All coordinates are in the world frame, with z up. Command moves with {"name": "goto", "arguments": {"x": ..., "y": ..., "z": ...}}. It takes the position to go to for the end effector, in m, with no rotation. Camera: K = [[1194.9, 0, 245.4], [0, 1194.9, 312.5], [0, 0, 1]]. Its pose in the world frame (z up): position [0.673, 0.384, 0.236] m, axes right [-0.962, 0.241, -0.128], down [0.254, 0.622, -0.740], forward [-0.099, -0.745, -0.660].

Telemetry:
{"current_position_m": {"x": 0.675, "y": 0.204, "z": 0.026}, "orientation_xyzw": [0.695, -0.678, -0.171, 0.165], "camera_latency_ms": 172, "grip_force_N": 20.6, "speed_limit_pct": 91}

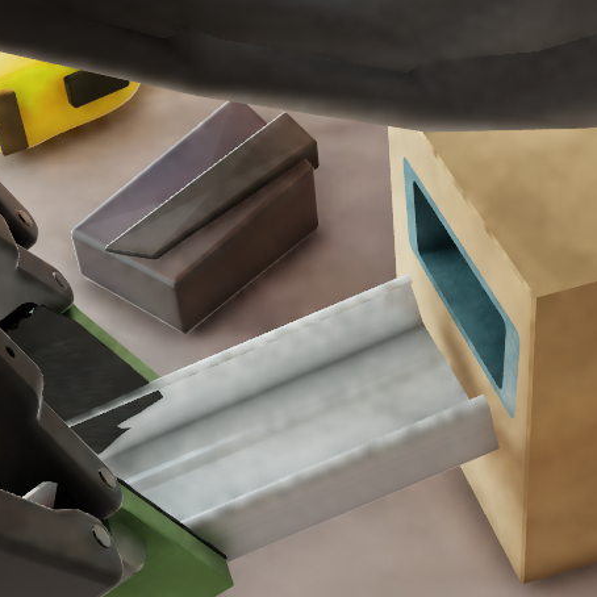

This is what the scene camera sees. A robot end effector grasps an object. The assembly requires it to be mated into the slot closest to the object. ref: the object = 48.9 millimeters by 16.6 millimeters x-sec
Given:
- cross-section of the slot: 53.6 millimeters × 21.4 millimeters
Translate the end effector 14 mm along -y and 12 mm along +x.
{"name": "goto", "arguments": {"x": 0.687, "y": 0.190, "z": 0.026}}

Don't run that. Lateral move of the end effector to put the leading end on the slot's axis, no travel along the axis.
{"name": "goto", "arguments": {"x": 0.675, "y": 0.196, "z": 0.040}}
